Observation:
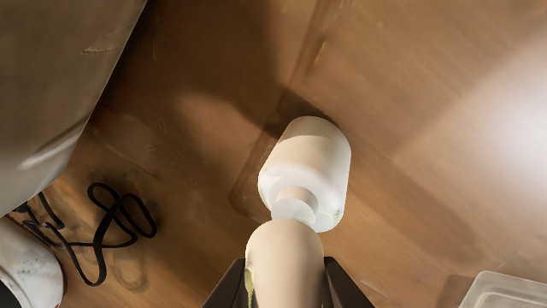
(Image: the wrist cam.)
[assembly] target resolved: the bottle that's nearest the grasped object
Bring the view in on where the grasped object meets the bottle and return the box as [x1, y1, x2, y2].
[210, 148, 370, 308]
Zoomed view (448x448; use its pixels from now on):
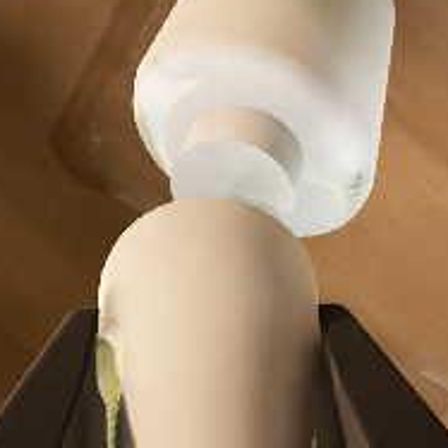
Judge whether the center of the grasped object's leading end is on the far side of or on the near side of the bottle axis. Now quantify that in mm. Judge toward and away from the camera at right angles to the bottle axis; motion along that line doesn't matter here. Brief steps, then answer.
Leading end at [208, 286], bottle at [231, 192]
Gap along the axis ≈ 14.4 mm
Pushed straight on, it lands at [235, 210]
Its miss has a component of 15.2 px to the far side
Scale that way ≈ 6.28 px/mm
Offset = 15.2 / 6.28 = 2.4 mm
Answer: 2.4 mm to the far side
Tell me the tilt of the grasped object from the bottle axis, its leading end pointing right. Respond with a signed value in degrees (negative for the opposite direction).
-11
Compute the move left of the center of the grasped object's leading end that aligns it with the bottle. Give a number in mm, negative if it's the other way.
+1.2
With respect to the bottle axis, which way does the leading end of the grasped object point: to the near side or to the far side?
Far side
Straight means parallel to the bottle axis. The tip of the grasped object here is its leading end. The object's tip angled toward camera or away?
away
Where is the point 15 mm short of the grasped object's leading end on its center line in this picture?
[208, 376]
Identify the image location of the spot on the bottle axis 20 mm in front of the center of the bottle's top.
[192, 302]
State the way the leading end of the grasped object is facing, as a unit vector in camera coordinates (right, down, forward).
[0.03, -0.34, 0.94]
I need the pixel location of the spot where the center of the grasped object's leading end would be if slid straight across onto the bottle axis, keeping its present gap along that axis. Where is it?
[204, 268]
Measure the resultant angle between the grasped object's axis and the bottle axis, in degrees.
15
